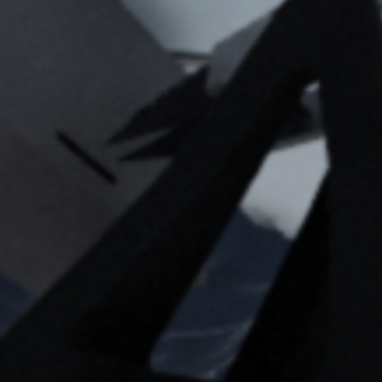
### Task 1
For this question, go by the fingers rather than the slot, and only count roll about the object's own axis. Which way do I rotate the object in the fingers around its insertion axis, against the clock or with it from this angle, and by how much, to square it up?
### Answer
Against the clock, 19°
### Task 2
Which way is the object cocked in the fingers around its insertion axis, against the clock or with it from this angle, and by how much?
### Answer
With the clock, 19°
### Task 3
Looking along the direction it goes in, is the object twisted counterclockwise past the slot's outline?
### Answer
No.
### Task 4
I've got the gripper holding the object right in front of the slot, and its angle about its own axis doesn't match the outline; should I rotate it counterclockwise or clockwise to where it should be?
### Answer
Rotate it 11° counterclockwise.
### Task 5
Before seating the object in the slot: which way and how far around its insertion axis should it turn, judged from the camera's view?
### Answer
counterclockwise 11°
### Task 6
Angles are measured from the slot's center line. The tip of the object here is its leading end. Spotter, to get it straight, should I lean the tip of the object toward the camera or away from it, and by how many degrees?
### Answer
Toward the camera, 9°
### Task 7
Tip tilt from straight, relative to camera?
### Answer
9° away from the camera.
